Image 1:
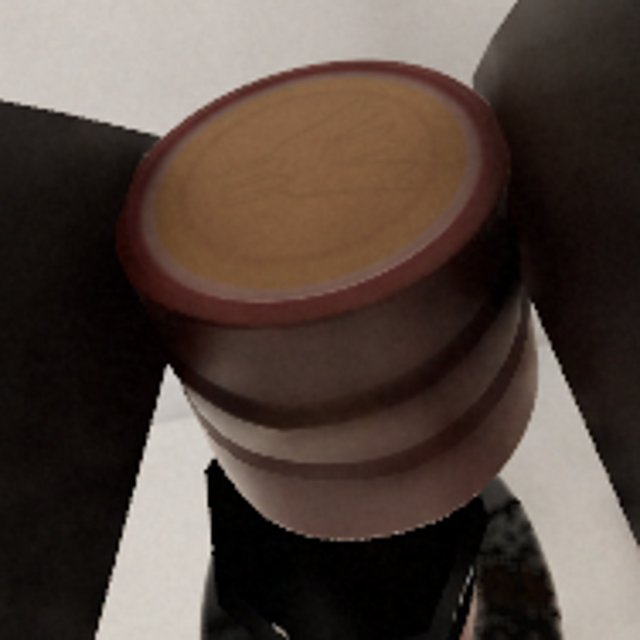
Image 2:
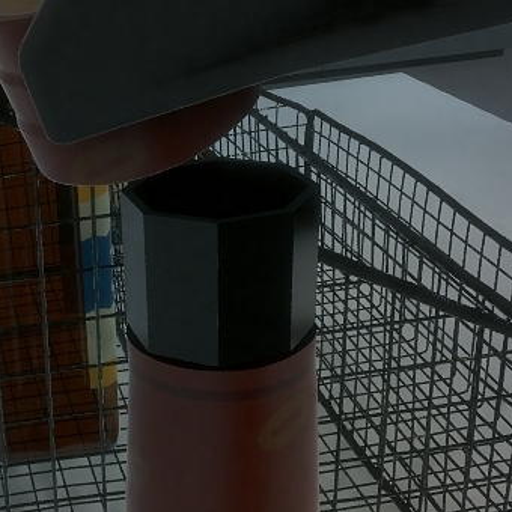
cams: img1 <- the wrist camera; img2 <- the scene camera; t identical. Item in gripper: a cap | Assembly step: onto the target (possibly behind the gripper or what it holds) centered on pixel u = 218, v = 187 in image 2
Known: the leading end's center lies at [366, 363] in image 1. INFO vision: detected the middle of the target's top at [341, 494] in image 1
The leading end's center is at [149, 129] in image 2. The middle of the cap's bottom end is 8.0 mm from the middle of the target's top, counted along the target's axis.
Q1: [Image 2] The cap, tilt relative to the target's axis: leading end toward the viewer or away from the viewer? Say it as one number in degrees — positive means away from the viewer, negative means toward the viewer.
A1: +10

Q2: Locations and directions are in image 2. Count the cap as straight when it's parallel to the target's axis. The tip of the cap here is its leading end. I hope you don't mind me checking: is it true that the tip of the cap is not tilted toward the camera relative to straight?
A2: Yes
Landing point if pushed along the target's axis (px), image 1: [370, 392]

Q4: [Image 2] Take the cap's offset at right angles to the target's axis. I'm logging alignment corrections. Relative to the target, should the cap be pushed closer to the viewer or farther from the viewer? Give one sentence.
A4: It should be pushed closer to the viewer.

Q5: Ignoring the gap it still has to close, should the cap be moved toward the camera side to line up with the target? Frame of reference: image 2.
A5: Yes
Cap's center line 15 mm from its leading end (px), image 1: [331, 247]
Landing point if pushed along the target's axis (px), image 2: [151, 185]

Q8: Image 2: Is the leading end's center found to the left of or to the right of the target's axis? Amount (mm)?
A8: 9.2 mm left
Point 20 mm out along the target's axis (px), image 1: [320, 429]

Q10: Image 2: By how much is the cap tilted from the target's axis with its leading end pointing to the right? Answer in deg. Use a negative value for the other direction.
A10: +16
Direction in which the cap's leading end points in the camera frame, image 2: [0.38, 0.76, 0.53]
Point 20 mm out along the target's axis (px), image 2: [217, 39]
